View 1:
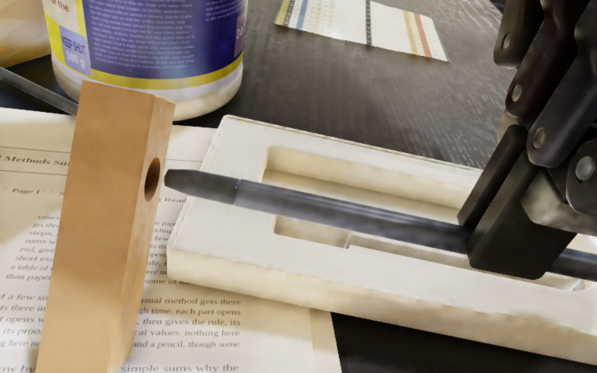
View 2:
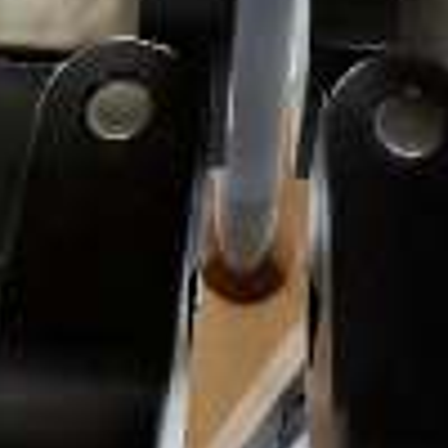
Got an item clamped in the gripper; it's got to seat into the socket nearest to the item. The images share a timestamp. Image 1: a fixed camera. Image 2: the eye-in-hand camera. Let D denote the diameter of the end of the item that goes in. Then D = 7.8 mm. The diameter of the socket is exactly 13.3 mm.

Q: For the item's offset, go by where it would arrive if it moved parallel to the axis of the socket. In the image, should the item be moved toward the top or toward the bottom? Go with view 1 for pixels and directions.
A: Bottom

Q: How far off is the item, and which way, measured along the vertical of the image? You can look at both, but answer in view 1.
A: 1.4 mm toward the top

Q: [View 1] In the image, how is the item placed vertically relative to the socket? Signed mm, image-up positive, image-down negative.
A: +1.4 mm
